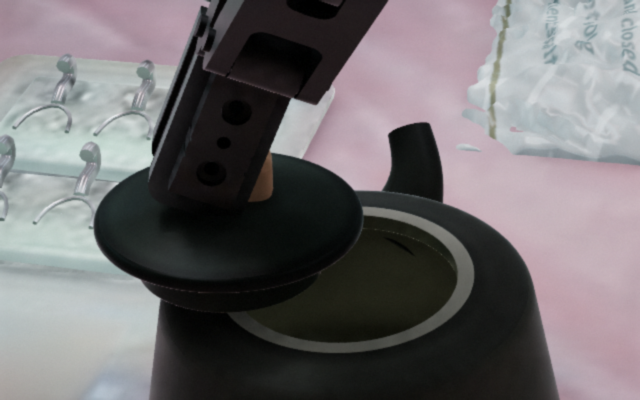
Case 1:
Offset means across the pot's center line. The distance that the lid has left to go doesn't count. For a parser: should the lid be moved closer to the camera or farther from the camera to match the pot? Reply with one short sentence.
It should be moved closer to the camera.
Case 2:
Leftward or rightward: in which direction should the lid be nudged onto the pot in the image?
Rightward
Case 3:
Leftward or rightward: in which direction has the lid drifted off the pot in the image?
Leftward
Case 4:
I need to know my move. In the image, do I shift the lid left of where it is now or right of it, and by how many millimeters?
Right of it, 25.6 mm
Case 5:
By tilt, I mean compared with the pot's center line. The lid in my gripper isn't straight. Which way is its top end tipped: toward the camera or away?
Away from the camera.
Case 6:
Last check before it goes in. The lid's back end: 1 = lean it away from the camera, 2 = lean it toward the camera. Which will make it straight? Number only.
2
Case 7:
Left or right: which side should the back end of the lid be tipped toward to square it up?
Left
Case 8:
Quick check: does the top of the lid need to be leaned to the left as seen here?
Yes.
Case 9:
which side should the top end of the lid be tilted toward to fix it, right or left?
left
